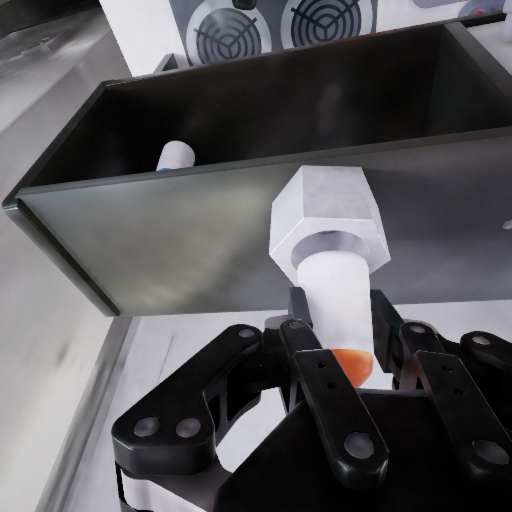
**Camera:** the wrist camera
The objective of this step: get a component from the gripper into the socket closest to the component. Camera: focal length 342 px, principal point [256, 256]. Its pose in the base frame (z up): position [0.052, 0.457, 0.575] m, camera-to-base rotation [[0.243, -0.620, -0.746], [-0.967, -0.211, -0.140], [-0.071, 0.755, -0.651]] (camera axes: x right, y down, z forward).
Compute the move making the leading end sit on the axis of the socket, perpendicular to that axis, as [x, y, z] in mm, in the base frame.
[0.0, 0.9, 0.0]
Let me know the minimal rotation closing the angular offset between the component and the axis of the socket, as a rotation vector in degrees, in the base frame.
[-6, 12, 0]
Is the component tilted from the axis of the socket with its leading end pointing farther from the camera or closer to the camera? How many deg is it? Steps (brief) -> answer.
If it were straight, the component would be seen about 51° from end-on
It's seen about 64° from end-on
Its rear end leans 64 - 51 = 13° farther from the camera, so its leading end points closer to the camera
So: 13° closer
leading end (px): [331, 264]
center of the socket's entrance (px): [329, 257]
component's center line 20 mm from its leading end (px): [334, 301]
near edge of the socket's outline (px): [326, 230]
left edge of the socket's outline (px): [291, 261]
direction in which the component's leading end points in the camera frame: [0.03, -0.89, 0.46]
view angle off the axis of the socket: 50°
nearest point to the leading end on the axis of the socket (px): [329, 264]
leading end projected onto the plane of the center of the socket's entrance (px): [330, 258]
